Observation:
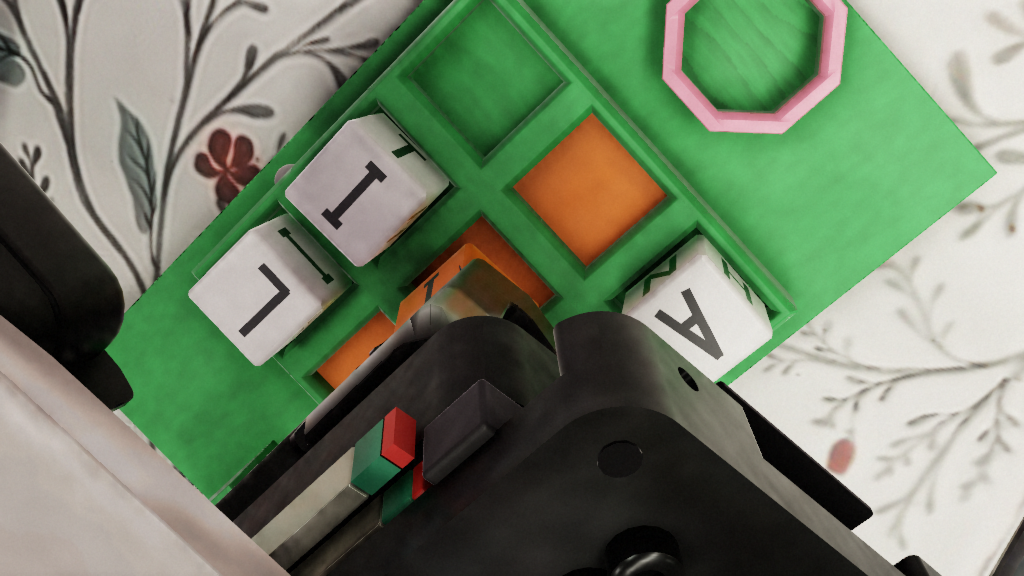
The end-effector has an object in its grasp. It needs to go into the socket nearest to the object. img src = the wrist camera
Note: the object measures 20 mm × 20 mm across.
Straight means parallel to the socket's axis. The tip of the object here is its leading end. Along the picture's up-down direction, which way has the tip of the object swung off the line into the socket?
Upward

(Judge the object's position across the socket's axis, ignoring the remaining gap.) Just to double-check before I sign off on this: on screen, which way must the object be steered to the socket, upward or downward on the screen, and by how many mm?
Upward, 1.2 mm

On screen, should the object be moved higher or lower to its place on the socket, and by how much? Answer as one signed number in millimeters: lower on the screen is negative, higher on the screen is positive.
+1.2 mm

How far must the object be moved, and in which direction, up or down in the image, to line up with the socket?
1.2 mm up

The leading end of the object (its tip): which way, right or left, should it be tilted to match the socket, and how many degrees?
Right, 8°

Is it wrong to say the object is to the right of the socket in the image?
Yes

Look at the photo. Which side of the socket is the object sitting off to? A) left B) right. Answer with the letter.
A
